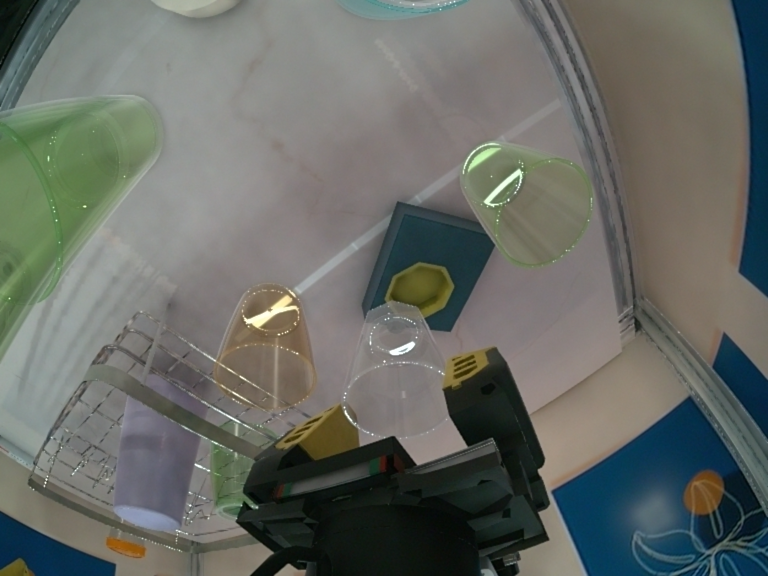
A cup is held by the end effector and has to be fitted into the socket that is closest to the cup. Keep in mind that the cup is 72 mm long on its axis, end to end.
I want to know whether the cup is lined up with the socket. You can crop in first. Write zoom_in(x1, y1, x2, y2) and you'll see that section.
zoom_in(220, 210, 470, 460)
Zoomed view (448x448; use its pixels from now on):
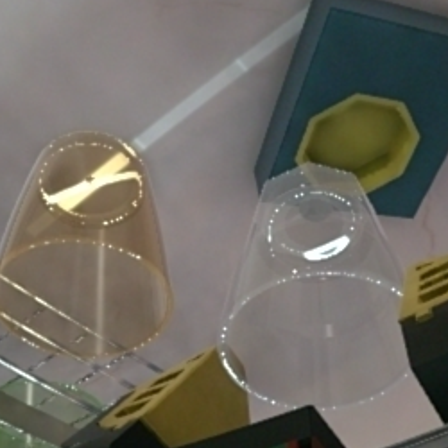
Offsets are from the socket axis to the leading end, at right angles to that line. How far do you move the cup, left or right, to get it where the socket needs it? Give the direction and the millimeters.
27.6 mm right
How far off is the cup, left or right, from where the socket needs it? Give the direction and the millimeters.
27.6 mm left
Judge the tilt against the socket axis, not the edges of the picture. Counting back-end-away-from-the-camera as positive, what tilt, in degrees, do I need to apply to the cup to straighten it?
11 degrees
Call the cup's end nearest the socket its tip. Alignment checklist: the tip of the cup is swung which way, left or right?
right
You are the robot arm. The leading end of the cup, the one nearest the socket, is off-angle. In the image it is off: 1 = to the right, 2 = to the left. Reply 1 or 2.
1
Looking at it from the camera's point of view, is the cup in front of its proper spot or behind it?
front
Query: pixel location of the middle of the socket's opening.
(358, 148)
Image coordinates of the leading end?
(313, 213)
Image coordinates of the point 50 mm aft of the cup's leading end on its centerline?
(319, 299)
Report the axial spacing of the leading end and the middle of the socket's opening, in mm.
39.5 mm
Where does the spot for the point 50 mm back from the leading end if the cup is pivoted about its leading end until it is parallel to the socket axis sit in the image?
(343, 311)
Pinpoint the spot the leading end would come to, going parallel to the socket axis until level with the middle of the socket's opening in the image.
(294, 153)
